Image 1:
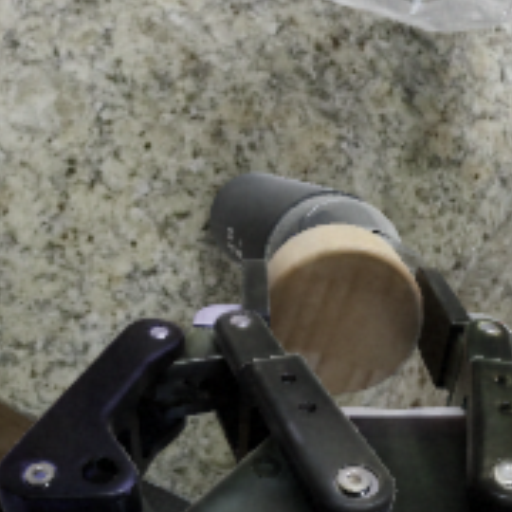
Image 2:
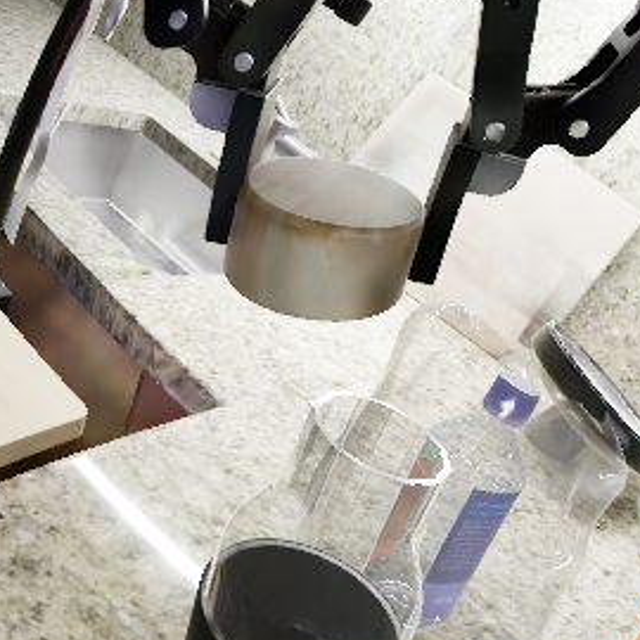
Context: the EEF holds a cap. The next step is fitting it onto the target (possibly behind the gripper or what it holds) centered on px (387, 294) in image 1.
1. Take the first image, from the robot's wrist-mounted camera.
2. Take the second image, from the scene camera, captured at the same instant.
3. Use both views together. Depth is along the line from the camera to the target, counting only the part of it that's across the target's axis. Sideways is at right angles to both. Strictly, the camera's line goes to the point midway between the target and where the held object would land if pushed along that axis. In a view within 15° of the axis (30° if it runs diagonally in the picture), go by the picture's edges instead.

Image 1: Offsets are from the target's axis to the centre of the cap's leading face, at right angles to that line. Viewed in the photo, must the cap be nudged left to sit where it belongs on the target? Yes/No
No

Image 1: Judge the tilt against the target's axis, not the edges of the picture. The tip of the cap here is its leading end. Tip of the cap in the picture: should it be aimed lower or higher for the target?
lower

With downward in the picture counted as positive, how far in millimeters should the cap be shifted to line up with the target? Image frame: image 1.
+10.2 mm

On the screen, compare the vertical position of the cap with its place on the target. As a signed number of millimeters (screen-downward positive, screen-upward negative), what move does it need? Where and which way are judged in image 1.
+10.2 mm

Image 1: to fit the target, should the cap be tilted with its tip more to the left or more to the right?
left
